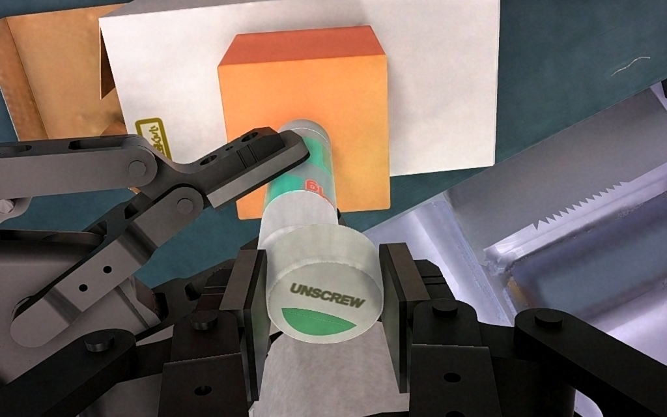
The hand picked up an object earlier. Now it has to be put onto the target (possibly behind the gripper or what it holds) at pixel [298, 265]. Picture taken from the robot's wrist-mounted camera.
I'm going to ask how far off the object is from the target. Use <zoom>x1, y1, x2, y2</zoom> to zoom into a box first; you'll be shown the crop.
<zoom>210, 140, 460, 390</zoom>
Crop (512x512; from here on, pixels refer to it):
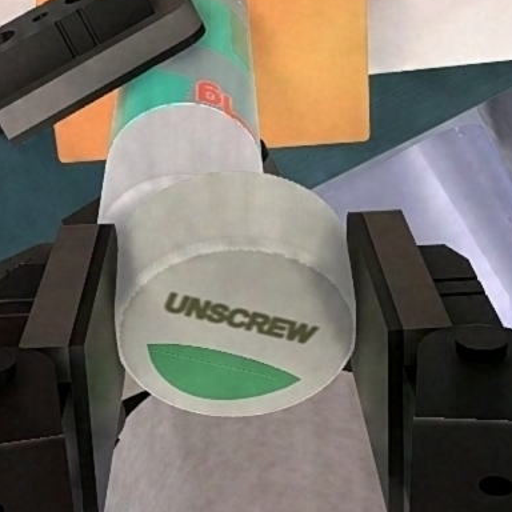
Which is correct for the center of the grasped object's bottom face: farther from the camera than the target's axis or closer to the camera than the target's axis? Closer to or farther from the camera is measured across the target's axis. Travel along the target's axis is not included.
Closer
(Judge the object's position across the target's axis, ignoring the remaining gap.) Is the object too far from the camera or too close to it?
Too close to the camera, by 2 mm.
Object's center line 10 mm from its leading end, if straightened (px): [234, 304]
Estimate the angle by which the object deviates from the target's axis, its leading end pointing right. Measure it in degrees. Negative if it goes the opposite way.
-1
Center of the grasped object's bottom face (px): [233, 262]
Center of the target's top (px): [182, 256]
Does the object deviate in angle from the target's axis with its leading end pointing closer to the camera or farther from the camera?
Closer
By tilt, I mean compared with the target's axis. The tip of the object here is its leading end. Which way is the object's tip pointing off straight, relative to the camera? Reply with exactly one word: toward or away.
toward
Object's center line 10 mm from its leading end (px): [235, 315]
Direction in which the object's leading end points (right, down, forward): [-0.04, -0.60, 0.80]
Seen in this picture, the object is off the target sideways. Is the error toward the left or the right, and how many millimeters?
Toward the right, 7 mm
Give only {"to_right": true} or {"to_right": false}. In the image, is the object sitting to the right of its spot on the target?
{"to_right": true}
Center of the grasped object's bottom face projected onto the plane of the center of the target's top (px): [232, 243]
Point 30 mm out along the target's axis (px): [177, 392]
